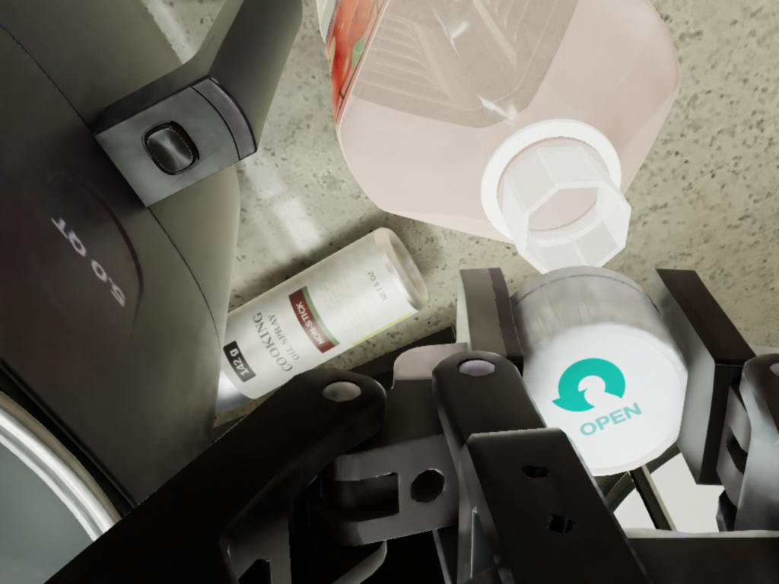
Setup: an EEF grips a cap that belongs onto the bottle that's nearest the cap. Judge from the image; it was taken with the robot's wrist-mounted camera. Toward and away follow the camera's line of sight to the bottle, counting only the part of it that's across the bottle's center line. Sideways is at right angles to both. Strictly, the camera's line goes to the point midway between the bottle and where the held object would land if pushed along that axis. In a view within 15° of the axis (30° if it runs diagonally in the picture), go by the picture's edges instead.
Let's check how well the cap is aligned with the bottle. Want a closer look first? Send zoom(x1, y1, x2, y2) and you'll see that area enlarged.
zoom(270, 110, 700, 540)
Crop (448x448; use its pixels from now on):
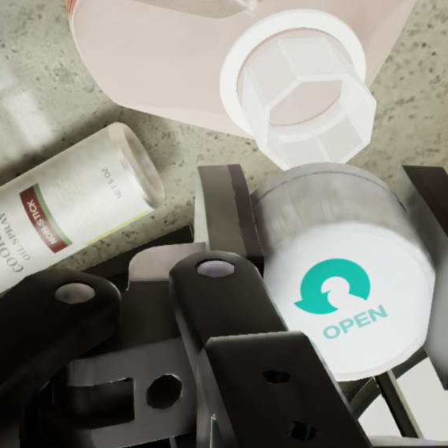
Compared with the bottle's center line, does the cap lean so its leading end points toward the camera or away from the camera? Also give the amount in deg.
12 deg away
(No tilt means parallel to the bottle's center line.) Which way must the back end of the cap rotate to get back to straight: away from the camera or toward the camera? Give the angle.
Away from the camera, 12°
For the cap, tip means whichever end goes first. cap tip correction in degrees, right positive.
-3
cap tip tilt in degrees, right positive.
3
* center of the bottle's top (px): [317, 126]
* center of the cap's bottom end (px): [319, 243]
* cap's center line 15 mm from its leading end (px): [333, 287]
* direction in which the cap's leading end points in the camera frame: [0.03, -0.42, 0.91]
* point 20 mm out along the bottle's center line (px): [347, 179]
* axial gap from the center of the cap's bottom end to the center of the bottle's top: 34.1 mm
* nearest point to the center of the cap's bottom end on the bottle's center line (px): [372, 223]
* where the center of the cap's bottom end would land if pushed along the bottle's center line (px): [272, 144]
